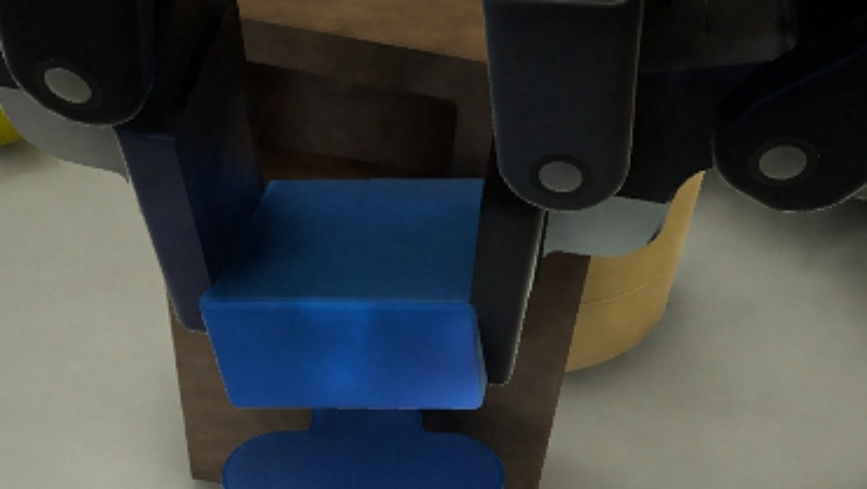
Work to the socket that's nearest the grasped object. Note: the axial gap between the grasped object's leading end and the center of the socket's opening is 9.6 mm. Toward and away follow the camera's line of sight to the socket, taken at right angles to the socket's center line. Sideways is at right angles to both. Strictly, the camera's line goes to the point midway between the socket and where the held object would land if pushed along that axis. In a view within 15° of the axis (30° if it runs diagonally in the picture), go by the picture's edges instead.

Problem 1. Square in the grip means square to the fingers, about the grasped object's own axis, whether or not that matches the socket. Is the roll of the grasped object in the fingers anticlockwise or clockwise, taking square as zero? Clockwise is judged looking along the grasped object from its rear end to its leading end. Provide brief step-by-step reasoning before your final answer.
Across its leading end, its midline runs from (280, 228) to (506, 228)
Square in the fingers, that would run from (277, 207) to (505, 249)
So it's rolled about 12° anticlockwise
So: Anticlockwise

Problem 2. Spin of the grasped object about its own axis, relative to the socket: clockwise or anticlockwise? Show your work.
Across its leading end, its midline runs from (280, 228) to (506, 228)
Matched to the socket, that would run from (277, 209) to (505, 247)
So it's rolled about 11° anticlockwise
So: Anticlockwise

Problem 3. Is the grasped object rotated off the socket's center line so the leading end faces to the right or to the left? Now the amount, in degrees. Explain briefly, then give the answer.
Leading end at (391, 228)
30 mm back along its center line: (346, 361)
If it were straight, that would be at (340, 360)
The difference has a component of 5.2 px to the right
At about 8.45 px/mm, that's 5.2 / 8.45 = 0.6 mm
Its rear end leans asin(0.6 / 30) = 1° that way, so its leading end points to the left
So: 1° left

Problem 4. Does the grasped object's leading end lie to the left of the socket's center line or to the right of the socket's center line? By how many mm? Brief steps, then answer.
Leading end at (391, 228), socket at (327, 143)
Gap along the axis ≈ 9.6 mm
Pushed straight in, it lands at (405, 194)
Its miss has a component of 92.3 px to the right
Scale that way ≈ 6.96 px/mm
Offset = 92.3 / 6.96 = 13.3 mm
So: 13.3 mm right

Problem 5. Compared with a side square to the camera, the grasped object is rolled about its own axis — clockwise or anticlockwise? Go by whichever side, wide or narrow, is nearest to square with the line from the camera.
Anticlockwise

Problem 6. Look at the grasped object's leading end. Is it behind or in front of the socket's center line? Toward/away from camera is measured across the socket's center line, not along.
Behind

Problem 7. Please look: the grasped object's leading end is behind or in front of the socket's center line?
Behind
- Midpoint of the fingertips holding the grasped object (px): (363, 297)
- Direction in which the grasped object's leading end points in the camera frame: [0.09, -0.67, 0.73]
